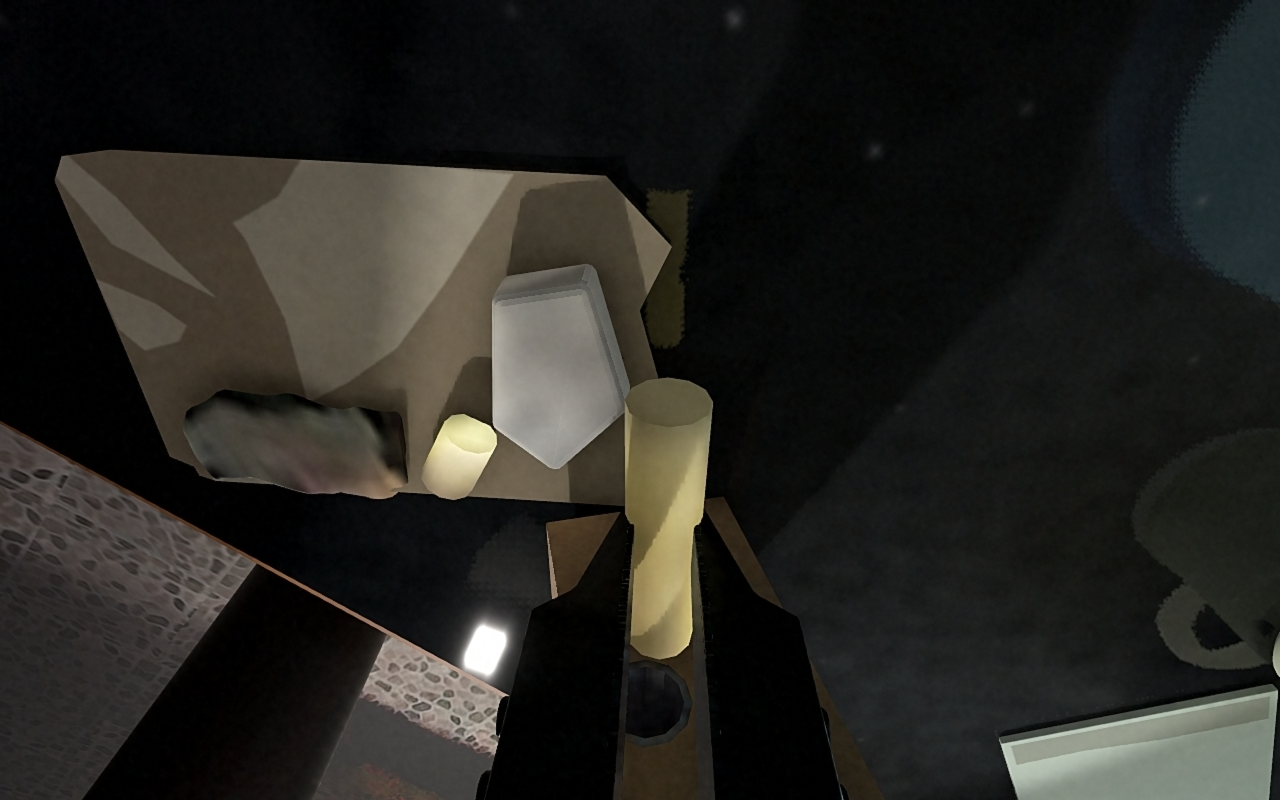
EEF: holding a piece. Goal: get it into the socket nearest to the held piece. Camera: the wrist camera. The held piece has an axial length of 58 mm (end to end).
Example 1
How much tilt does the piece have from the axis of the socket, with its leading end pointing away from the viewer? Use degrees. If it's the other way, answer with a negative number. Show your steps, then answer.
Leading end at (659, 629)
50 mm back along its center line: (667, 441)
If it were straight, that would be at (670, 435)
The difference has a component of 6.3 px toward the viewer
At about 3.49 px/mm, that's 6.3 / 3.49 = 1.8 mm
Its back end leans asin(1.8 / 50) = 2° that way, so its leading end points away from the viewer
Answer: 2
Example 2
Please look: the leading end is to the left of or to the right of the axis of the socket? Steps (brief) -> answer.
Leading end at (659, 629), socket at (645, 700)
Gap along the axis ≈ 20.9 mm
Pushed straight in, it lands at (655, 689)
Its miss has a component of 9.3 px to the right
Scale that way ≈ 4.43 px/mm
Offset = 9.3 / 4.43 = 2.1 mm
Answer: right
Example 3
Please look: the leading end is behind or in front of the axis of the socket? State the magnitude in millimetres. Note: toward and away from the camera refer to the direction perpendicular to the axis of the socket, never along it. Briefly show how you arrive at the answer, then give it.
Leading end at (659, 629), socket at (645, 700)
Gap along the axis ≈ 20.9 mm
Pushed straight in, it lands at (655, 689)
Its miss has a component of 12.1 px away from the viewer
Scale that way ≈ 4.11 px/mm
Offset = 12.1 / 4.11 = 2.9 mm
Answer: behind, 2.9 mm
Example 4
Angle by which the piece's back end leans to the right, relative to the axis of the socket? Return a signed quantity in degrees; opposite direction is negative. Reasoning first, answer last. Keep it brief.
Leading end at (659, 629)
50 mm back along its center line: (667, 441)
If it were straight, that would be at (670, 435)
The difference has a component of 3.0 px to the left
At about 6.0 px/mm, that's 3.0 / 6.0 = 0.5 mm
Its back end leans asin(0.5 / 50) = 1° that way, so its leading end points to the right
Answer: -1
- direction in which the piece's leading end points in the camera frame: [-0.01, 0.83, 0.56]
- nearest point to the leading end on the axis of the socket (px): (648, 640)
